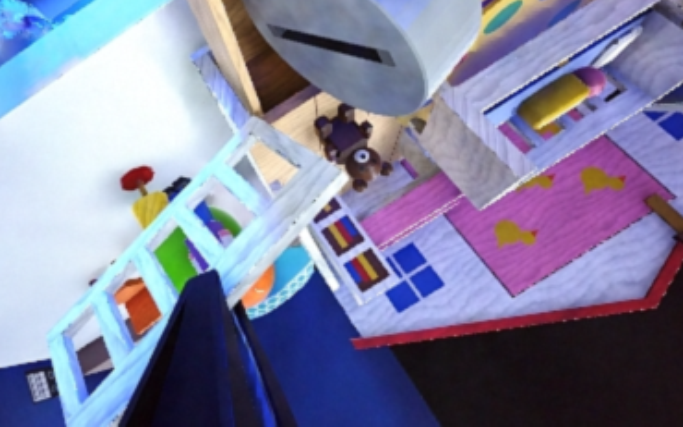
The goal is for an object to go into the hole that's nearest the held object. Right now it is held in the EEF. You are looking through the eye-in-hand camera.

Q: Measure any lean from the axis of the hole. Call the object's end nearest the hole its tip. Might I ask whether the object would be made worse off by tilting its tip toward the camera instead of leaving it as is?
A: Yes
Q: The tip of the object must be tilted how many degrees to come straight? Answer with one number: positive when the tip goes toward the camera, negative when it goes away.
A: -3°
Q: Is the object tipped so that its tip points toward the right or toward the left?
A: Its tip points toward the right.
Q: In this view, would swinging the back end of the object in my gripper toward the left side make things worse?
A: Yes
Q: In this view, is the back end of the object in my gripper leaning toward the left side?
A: Yes
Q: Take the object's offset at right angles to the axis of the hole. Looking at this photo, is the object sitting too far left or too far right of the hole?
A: It's sitting too far right.
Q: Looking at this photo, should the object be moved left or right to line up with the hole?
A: It should be moved left.
